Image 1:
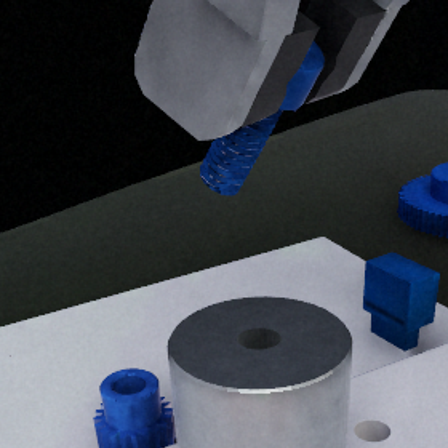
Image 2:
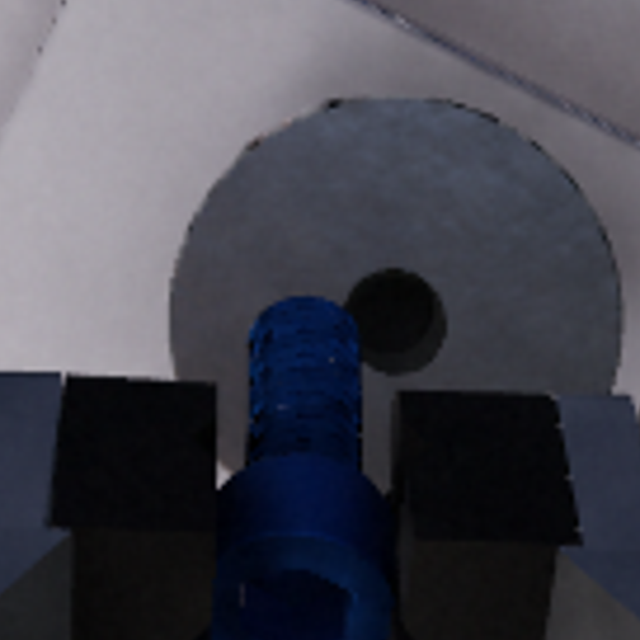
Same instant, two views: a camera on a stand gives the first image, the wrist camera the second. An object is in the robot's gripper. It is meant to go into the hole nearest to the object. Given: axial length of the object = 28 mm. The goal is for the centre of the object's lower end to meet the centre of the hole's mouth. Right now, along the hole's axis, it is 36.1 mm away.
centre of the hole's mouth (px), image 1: (259, 338)
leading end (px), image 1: (219, 180)
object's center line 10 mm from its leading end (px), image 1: (241, 135)
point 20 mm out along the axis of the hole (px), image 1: (256, 250)
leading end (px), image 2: (304, 335)
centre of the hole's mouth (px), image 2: (394, 322)
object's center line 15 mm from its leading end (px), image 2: (300, 474)
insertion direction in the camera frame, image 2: [0.06, -0.05, 1.00]
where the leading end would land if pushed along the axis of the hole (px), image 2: (299, 293)
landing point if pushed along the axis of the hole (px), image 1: (228, 353)
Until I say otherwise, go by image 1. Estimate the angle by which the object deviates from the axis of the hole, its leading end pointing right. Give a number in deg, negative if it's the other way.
-25
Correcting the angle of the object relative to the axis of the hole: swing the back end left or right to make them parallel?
left
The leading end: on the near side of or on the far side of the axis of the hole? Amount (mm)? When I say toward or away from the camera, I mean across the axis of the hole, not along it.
near side, 5.3 mm
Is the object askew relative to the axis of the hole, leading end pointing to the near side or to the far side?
far side
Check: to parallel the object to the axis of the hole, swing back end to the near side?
no
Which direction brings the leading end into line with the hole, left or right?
right
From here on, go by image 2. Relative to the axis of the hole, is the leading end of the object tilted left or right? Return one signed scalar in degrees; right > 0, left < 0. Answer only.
+1
